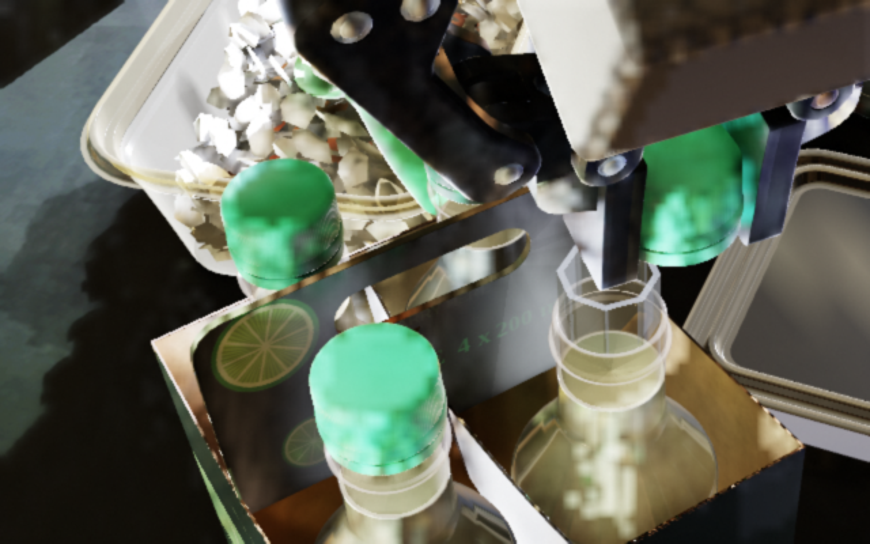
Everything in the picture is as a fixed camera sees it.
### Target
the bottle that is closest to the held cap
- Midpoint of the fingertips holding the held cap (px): (669, 226)
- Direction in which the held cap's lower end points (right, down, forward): [0.13, 0.71, 0.69]
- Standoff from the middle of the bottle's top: 13.8 mm
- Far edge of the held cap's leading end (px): (673, 179)
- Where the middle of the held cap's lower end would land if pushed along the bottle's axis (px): (674, 271)
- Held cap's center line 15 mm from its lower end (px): (673, 163)
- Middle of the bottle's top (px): (608, 272)
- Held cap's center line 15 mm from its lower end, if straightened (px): (676, 163)
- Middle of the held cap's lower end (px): (675, 221)
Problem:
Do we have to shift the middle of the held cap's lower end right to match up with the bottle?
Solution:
No
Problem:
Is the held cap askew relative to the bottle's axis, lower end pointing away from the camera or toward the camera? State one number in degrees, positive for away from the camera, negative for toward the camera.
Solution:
-1
